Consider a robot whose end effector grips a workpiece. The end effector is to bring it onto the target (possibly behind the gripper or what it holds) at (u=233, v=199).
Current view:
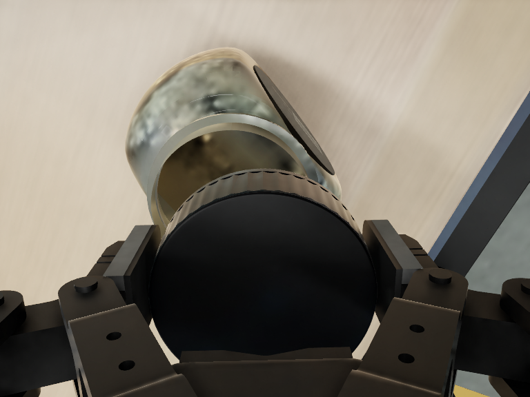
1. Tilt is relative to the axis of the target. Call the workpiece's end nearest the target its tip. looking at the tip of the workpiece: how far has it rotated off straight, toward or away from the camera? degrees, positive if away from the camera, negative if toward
+3.7°
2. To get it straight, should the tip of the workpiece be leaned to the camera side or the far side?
Lean it 3.7° to the camera side.
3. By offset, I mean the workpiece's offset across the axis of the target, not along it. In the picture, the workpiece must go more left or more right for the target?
More left
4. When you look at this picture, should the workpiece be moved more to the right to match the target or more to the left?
left
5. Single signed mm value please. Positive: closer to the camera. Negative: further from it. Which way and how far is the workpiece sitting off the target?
-10.4
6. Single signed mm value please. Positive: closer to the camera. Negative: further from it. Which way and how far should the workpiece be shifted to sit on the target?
10.4
